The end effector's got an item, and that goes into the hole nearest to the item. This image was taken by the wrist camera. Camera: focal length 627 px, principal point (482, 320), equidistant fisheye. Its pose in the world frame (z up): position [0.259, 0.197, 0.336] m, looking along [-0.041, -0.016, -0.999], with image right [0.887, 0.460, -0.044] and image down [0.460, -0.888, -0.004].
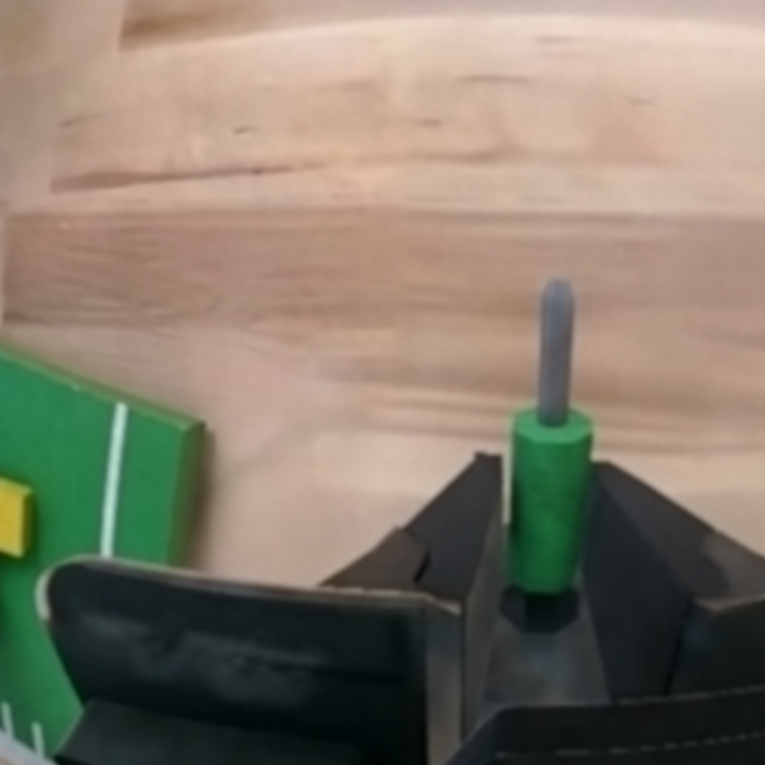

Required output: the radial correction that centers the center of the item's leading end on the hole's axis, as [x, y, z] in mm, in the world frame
[0.3, -1.1, 2.5]
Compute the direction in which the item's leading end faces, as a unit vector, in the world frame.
[0.42, -0.85, -0.31]
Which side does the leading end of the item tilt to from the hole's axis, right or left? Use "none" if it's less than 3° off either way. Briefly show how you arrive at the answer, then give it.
Leading end at (542, 569)
50 mm back along its center line: (558, 304)
If it were straight, that would be at (554, 319)
The difference has a component of 4.2 px right
At about 6.96 px/mm, that's 4.2 / 6.96 = 0.6 mm
Its tail end leans asin(0.6 / 50) = 1° that way, so its leading end points left
=> none
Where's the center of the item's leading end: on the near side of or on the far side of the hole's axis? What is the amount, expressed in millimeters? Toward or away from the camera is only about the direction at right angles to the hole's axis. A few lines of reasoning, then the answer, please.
Leading end at (542, 569), hole at (540, 603)
Gap along the axis ≈ 6.4 mm
Pushed straight in, it lands at (541, 592)
Its miss has a component of 11.0 px to the far side
Scale that way ≈ 3.96 px/mm
Offset = 11.0 / 3.96 = 2.8 mm
=> Far side, 2.8 mm
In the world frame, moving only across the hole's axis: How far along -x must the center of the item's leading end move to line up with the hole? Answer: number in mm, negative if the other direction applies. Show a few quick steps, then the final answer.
Move right ≈ 0.0 mm, along [0.90, 0.43, 0.07]
Move to the far side ≈ -2.8 mm, along [-0.12, 0.41, -0.91]
x: 0.0 × 0.9 + -2.8 × -0.12 = 0.3 mm
=> -0.3
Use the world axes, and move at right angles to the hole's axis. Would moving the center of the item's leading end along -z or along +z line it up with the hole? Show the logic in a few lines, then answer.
Move right ≈ 0.0 mm, along [0.90, 0.43, 0.07]
Move to the far side ≈ -2.8 mm, along [-0.12, 0.41, -0.91]
z: 0.0 × 0.07 + -2.8 × -0.91 = 2.5 mm
=> +z
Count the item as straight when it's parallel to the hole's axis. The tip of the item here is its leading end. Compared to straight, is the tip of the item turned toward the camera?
Yes
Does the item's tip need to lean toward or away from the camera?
It needs to lean away from the camera.
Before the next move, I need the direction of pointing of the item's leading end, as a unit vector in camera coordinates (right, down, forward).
[-0.01, 0.95, 0.30]
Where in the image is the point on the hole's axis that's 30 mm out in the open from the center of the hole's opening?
(547, 480)
